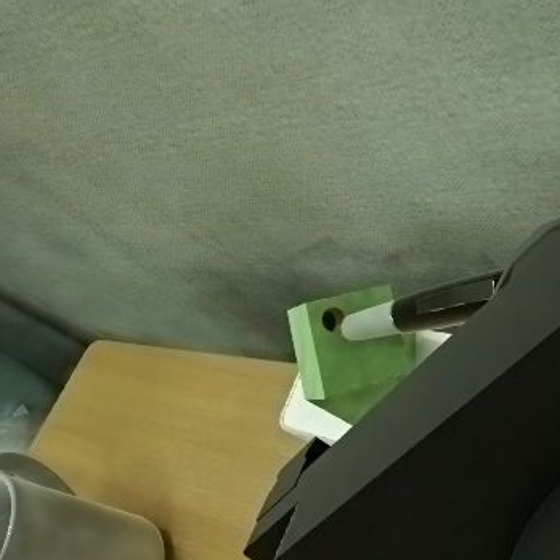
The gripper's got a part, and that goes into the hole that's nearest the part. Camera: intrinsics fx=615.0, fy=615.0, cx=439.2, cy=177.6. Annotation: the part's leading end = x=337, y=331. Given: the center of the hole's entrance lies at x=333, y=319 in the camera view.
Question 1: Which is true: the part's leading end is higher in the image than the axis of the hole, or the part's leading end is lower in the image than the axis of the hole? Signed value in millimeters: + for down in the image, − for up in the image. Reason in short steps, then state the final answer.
Leading end at x=337, y=331, hole at x=333, y=319
Gap along the axis ≈ 2.5 mm
Pushed straight in, it lands at x=335, y=331
Its miss has a component of 12.4 px down in the image
Scale that way ≈ 2.38 px/mm
Offset = 12.4 / 2.38 = 5.2 mm
Final answer: 5.2
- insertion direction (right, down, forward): [-0.48, 0.30, 0.82]
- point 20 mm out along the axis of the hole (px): x=350, y=314
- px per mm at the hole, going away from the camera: 2.2
